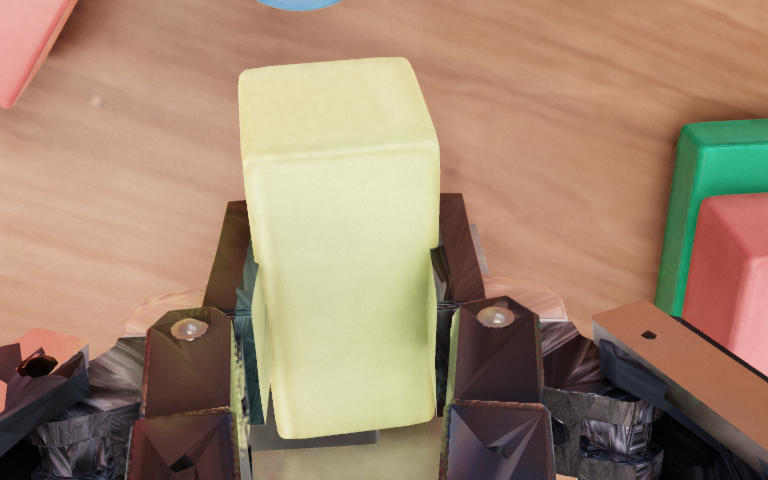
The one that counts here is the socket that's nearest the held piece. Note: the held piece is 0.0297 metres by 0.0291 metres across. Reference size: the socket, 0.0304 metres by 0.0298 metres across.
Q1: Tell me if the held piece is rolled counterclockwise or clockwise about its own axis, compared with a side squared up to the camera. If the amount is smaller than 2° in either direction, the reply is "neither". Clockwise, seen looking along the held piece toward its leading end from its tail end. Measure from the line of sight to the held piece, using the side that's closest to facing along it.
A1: Counterclockwise
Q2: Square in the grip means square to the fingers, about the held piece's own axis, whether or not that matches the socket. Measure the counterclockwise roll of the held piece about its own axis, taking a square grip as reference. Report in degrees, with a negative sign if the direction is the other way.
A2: 6
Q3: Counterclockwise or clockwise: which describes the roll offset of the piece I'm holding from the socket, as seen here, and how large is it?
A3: Counterclockwise, 5°.
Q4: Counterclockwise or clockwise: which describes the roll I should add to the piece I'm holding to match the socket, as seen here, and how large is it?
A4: Clockwise, 5°.
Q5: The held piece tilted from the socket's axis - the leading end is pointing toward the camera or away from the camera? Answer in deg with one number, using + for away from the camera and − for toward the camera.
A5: 7
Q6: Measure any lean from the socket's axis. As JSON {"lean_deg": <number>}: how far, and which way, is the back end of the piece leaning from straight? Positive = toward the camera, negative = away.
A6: {"lean_deg": 7}
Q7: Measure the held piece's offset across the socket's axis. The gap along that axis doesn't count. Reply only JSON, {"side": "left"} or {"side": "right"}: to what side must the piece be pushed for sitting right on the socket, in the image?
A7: {"side": "left"}
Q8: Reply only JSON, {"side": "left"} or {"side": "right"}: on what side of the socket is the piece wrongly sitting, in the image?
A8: {"side": "right"}
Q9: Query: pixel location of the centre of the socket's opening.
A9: (300, 394)
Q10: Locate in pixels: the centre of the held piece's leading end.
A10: (349, 377)
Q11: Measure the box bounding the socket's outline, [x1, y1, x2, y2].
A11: [216, 342, 380, 453]
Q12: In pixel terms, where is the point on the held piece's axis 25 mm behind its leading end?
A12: (343, 278)
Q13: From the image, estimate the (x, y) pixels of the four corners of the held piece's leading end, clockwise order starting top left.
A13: (270, 334), (410, 318), (436, 425), (278, 445)
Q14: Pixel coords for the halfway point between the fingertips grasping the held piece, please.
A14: (349, 243)
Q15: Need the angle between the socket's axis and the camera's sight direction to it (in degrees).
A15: 50°
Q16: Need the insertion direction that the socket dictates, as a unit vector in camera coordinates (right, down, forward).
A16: [0.03, 0.86, 0.51]
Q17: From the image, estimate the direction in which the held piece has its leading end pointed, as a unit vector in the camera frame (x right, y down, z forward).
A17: [0.02, 0.79, 0.61]
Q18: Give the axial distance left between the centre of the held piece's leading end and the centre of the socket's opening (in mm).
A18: 4 mm
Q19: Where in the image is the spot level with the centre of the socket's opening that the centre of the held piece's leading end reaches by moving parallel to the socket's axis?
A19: (349, 391)
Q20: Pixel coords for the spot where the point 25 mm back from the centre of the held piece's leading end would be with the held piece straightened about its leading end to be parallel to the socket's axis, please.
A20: (342, 269)
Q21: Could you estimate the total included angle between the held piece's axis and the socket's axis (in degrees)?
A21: 7°
